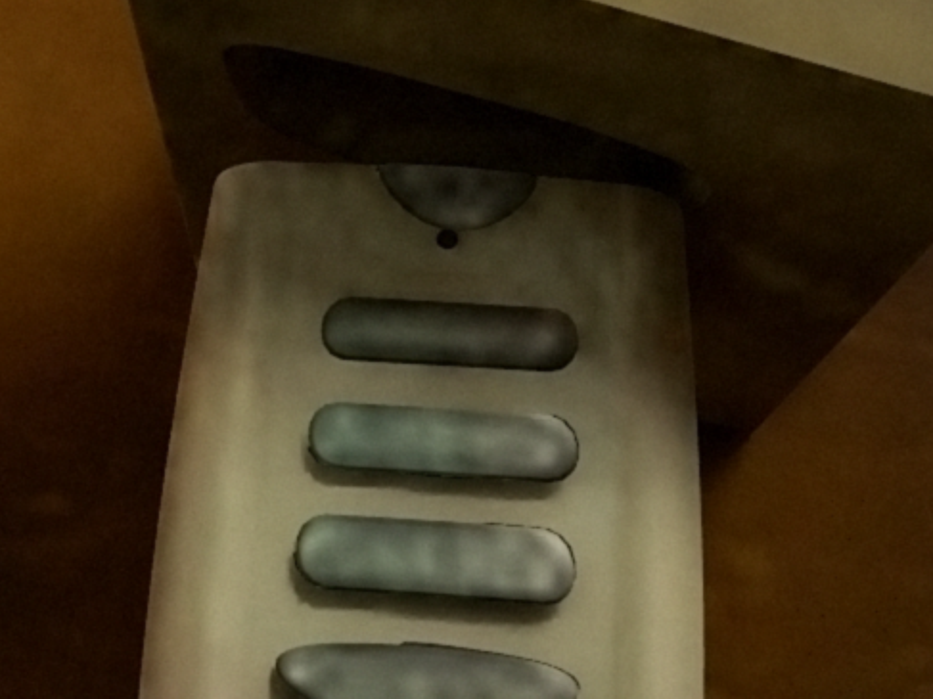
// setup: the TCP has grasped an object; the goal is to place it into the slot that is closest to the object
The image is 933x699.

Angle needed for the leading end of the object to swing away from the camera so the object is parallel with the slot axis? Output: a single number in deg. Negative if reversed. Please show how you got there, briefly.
If it were straight, the object would be seen about 68° from end-on
It's seen about 66° from end-on
Its back end leans 68 - 66 = 2° closer to the camera, so its leading end points farther from the camera
So: -2

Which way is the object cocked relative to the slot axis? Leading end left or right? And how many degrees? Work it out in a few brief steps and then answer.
Leading end at (446, 201)
30 mm back along its center line: (432, 481)
If it were straight, that would be at (362, 471)
The difference has a component of 69.8 px right
At about 10.19 px/mm, that's 69.8 / 10.19 = 6.8 mm
Its back end leans asin(6.8 / 30) = 13° that way, so its leading end points left
So: left, 13 deg
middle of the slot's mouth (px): (461, 146)
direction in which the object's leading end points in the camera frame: [0.04, -0.90, 0.43]
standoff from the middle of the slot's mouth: 6.5 mm
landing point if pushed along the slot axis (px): (463, 148)
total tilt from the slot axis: 13 deg
